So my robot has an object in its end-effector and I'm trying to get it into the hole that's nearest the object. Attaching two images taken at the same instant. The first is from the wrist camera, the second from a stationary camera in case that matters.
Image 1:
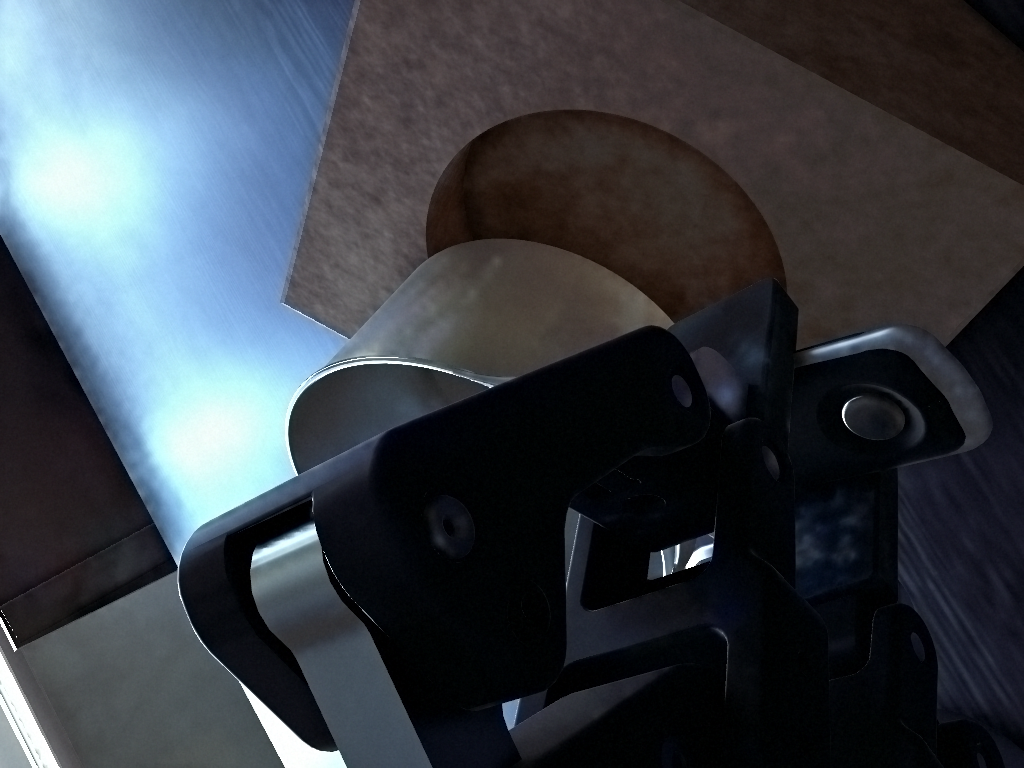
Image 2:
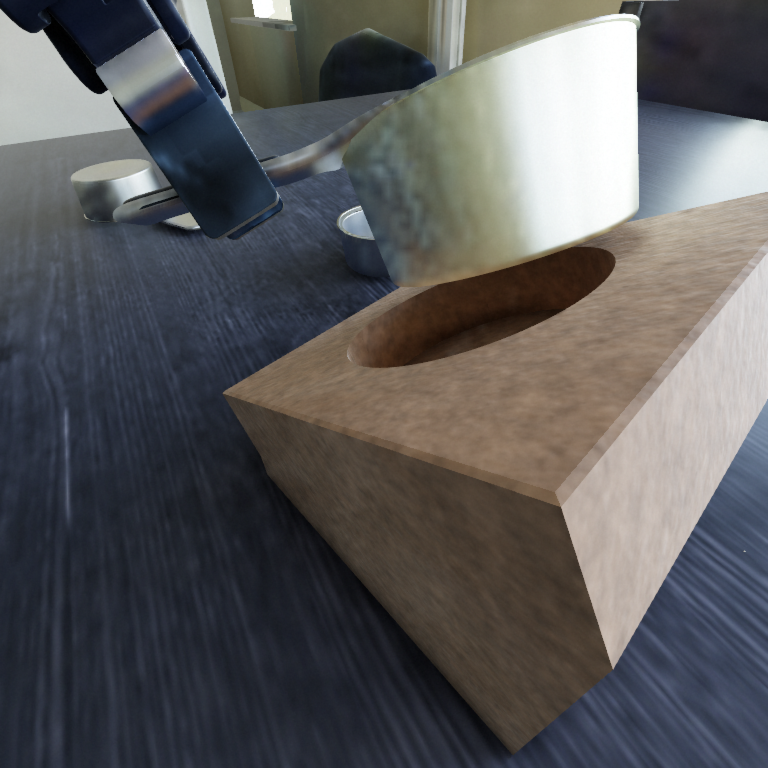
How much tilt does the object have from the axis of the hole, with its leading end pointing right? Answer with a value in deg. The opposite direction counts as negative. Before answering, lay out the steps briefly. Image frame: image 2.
Leading end at (504, 248)
30 mm back along its center line: (483, 153)
If it were straight, that would be at (477, 155)
The difference has a component of 7.3 px right
At about 3.45 px/mm, that's 7.3 / 3.45 = 2.1 mm
Its back end leans asin(2.1 / 30) = 4° that way, so its leading end points left
Final answer: -4
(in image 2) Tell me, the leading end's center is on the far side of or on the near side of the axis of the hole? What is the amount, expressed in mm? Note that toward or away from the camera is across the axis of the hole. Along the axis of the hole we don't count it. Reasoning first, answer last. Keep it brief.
Image 2: leading end at (504, 248), hole at (467, 301)
Image 1: leading end at (549, 371), hole at (597, 281)
Let g be the gap along the axis, d the offset away from image 2's camera, and s the offset to the right in image 2
s ≈ 15.9 mm
In image 2 it looks 12.1 mm out along the axis: 0.97 g + 0.26 d - 0.01 s = 12.1
In image 1 it looks 0.0 mm across the axis (right is positive): 0.66 d - 0.75 s = 0.0
Solving: g = 7.8 mm, d = 18.1 mm
Final answer: far side, 18.1 mm
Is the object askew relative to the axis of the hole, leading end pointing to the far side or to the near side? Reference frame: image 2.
near side
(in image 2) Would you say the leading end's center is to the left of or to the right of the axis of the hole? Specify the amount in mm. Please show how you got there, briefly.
Leading end at (504, 248), hole at (467, 301)
Gap along the axis ≈ 7.9 mm
Pushed straight in, it lands at (511, 271)
Its miss has a component of 50.6 px right
Scale that way ≈ 3.19 px/mm
Offset = 50.6 / 3.19 = 15.9 mm
Final answer: right, 15.9 mm
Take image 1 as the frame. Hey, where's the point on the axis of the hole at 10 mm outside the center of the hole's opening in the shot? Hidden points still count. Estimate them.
(583, 308)
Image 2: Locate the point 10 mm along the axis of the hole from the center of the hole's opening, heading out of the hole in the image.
(457, 271)
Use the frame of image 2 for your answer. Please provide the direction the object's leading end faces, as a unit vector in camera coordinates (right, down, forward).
[0.31, 0.89, 0.33]
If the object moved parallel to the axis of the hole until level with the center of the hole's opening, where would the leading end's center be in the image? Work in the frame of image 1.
(560, 350)
